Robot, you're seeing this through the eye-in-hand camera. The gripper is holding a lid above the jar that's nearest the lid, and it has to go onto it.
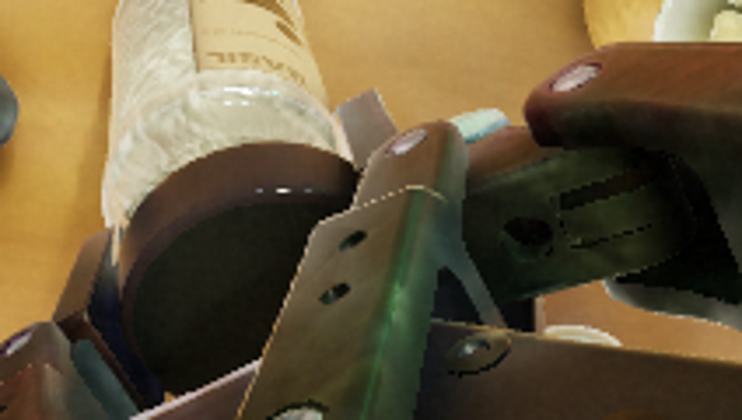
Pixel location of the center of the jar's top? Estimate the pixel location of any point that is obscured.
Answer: (230, 206)

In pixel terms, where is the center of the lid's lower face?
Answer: (258, 262)

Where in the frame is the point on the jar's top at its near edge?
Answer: (211, 93)

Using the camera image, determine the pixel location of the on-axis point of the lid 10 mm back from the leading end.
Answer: (267, 303)

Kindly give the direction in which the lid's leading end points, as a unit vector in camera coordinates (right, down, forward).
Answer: [-0.05, -0.61, 0.79]

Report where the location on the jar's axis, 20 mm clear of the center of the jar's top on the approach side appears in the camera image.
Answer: (240, 278)

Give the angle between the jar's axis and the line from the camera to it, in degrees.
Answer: 34

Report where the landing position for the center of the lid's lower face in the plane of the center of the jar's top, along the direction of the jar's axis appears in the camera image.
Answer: (249, 206)

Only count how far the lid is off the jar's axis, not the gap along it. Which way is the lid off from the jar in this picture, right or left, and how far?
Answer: Right, 3.2 mm

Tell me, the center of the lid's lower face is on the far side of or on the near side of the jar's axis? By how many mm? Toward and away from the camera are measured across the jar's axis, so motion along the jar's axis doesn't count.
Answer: 0.7 mm to the far side
